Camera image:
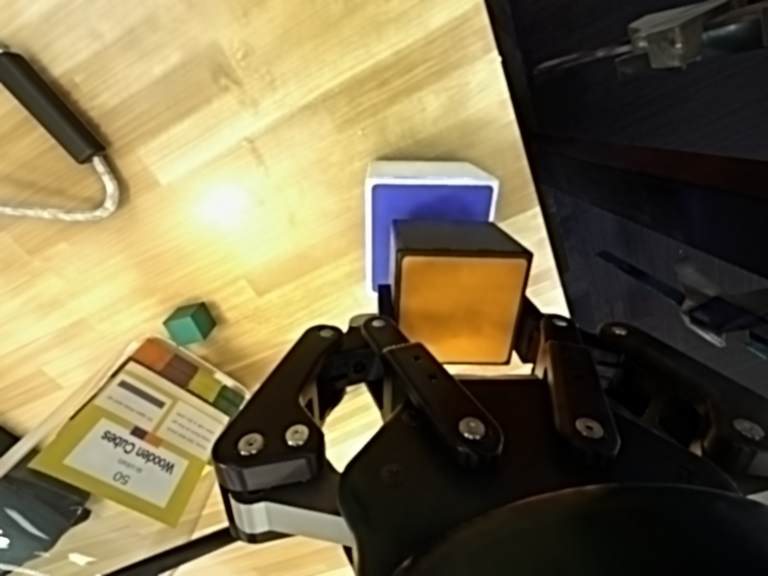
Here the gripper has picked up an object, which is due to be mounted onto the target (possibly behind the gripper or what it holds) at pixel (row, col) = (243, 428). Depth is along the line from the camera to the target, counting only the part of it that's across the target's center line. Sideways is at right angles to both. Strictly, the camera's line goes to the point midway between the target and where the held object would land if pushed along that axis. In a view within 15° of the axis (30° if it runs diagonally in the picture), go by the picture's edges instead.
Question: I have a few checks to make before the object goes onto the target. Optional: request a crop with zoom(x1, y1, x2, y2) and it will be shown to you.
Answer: zoom(310, 90, 580, 360)
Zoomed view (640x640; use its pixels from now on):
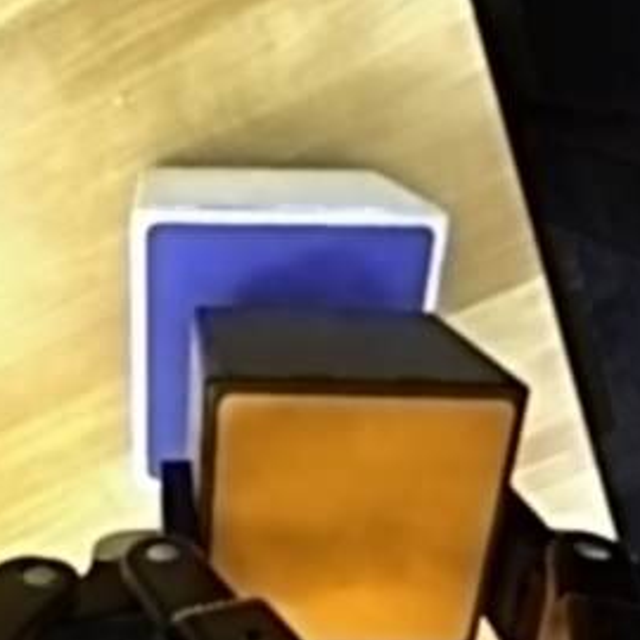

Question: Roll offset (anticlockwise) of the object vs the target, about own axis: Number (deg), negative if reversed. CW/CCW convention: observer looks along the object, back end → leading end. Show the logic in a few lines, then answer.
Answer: Across its leading end, its midline runs from (189, 417) to (416, 422)
Matched to the target, that would run from (189, 419) to (416, 420)
So it's rolled about 1° clockwise
=> -1

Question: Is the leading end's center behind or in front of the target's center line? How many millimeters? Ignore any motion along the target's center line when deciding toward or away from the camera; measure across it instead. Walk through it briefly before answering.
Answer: Leading end at (303, 420), target at (280, 362)
Gap along the axis ≈ 9.8 mm
Pushed straight on, it lands at (297, 404)
Its miss has a component of 44.4 px away from the viewer
Scale that way ≈ 3.78 px/mm
Offset = 44.4 / 3.78 = 11.7 mm
=> 11.7 mm behind

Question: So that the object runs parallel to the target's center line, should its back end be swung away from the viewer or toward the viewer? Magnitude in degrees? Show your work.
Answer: If it were straight, the object would be seen about 26° from end-on
It's seen about 23° from end-on
Its back end leans 26 - 23 = 3° toward the viewer, so its leading end points away from the viewer
=> 3° away

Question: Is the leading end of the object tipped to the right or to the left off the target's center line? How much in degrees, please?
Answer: 1° left

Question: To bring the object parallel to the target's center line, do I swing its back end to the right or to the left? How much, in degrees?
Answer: 1° left
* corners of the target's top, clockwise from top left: (131, 208), (452, 212), (406, 492), (134, 491)
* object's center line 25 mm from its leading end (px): (322, 462)
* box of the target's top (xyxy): [131, 208, 452, 492]
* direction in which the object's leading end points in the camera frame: [-0.01, -0.41, 0.91]
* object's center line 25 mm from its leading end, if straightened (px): (321, 468)
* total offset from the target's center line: 11.7 mm
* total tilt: 3°
